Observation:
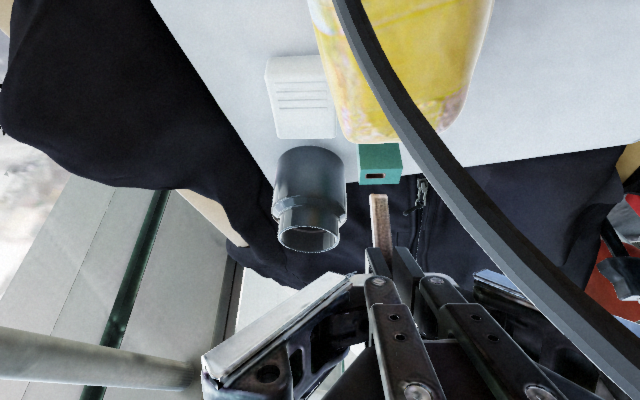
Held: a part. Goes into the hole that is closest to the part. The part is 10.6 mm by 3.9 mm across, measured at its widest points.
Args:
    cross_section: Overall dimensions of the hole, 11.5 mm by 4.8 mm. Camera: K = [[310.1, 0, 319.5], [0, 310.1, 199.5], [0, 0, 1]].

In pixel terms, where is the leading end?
(378, 194)

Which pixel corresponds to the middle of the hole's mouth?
(375, 176)

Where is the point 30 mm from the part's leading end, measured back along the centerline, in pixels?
(382, 242)

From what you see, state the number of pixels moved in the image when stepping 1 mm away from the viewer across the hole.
0.9

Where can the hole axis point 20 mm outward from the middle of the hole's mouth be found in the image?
(378, 202)

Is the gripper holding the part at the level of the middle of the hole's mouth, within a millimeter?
No

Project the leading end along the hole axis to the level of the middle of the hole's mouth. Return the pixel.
(375, 174)

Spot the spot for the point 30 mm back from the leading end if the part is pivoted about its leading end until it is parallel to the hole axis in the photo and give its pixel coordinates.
(383, 239)

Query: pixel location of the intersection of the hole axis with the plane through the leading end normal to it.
(377, 196)

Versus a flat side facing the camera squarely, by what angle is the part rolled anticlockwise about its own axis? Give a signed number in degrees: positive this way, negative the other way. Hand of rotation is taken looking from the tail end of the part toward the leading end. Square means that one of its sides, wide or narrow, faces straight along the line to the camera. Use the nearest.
-15.7

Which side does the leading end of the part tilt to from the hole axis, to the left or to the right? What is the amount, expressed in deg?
Right, 1.5°

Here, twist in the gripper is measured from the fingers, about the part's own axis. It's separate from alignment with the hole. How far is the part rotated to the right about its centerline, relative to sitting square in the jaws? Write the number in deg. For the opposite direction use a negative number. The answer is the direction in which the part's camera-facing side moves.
+5.1

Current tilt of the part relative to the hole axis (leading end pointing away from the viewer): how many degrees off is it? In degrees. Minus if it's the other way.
-9.1

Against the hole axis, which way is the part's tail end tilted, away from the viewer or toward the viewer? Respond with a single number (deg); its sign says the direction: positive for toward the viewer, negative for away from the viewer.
-9.1

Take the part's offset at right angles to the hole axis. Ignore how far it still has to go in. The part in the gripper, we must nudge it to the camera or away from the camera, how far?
Away from the camera, 2 mm.

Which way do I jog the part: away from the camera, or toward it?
away

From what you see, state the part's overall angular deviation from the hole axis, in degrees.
9.3°
